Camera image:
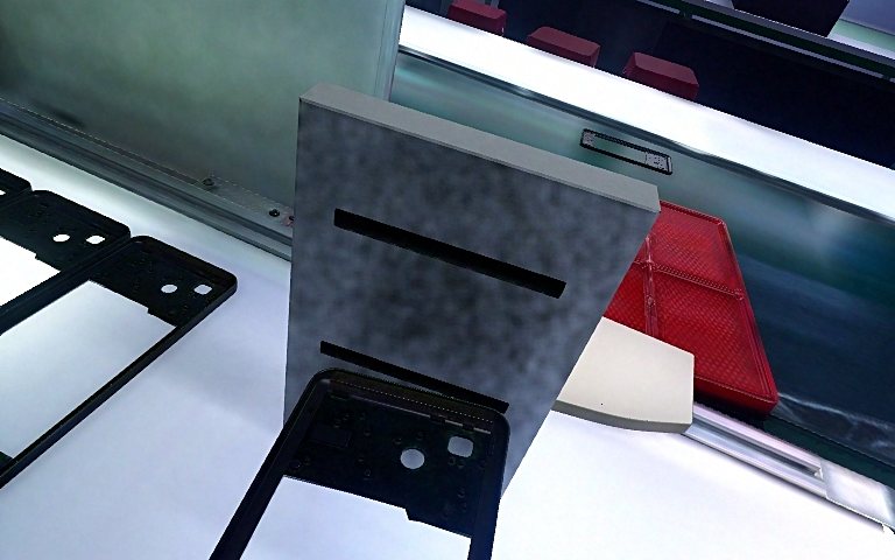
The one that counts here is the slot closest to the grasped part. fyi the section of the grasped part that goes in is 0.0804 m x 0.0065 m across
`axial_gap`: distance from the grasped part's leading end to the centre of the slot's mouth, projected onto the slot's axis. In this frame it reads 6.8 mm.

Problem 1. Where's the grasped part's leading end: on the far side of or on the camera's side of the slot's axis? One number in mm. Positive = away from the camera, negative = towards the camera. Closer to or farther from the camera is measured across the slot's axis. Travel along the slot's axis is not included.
0.1
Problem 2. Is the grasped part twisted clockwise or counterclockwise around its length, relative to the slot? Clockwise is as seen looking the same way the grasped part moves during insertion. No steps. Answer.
counterclockwise
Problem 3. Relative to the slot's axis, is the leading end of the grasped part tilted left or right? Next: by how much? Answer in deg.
left, 0.7°
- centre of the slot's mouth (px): [413, 377]
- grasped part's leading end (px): [414, 392]
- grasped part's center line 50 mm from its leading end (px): [374, 505]
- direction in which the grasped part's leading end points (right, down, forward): [0.21, -0.58, 0.78]
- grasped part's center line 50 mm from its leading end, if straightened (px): [372, 504]
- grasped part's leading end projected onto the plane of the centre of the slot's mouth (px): [418, 379]
